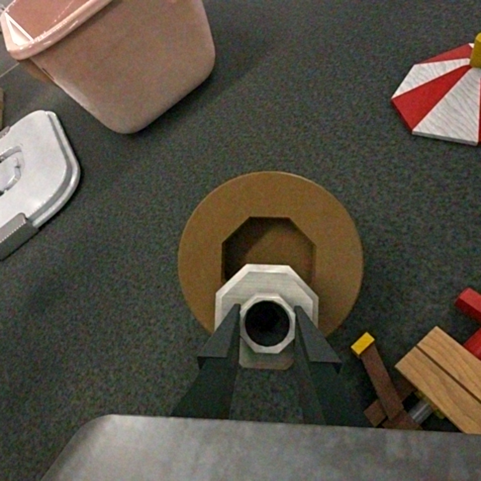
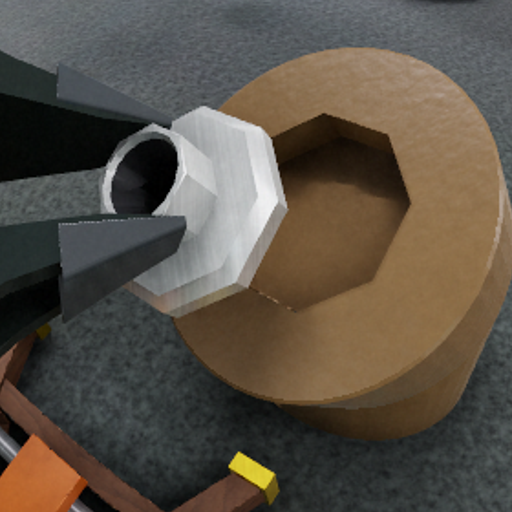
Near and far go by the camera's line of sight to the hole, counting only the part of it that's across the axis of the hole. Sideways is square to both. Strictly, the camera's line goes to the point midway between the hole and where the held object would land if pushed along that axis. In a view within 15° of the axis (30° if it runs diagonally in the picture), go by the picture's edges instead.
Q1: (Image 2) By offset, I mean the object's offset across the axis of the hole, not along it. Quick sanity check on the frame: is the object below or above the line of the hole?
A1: Below

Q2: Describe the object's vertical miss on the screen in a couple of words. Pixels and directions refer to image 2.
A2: Too far down

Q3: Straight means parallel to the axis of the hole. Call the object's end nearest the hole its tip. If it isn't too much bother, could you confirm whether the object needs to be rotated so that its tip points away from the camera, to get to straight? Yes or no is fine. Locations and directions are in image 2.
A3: No

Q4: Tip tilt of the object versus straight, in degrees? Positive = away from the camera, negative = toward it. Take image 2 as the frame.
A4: +4°

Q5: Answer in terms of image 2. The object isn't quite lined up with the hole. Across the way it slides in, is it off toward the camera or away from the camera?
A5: away

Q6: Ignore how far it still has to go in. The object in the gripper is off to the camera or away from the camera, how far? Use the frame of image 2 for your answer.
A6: Away from the camera, 12.9 mm.
